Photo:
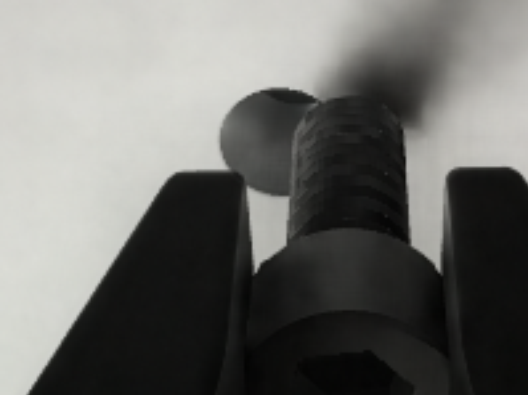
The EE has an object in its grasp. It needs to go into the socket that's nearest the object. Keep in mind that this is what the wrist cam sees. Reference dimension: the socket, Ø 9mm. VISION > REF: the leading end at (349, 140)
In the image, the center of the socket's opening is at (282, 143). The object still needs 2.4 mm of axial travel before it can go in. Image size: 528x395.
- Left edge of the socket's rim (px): (220, 135)
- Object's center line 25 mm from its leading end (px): (348, 363)
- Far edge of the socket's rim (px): (275, 195)
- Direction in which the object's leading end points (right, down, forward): [-0.04, -0.46, 0.89]
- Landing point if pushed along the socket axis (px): (350, 123)

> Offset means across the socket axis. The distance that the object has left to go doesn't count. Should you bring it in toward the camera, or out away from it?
Out away from it

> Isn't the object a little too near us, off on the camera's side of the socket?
Yes

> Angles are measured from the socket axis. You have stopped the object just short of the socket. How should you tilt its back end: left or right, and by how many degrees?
Left, 3°

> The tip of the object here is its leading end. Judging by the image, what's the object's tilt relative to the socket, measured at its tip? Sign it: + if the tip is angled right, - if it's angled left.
-3°
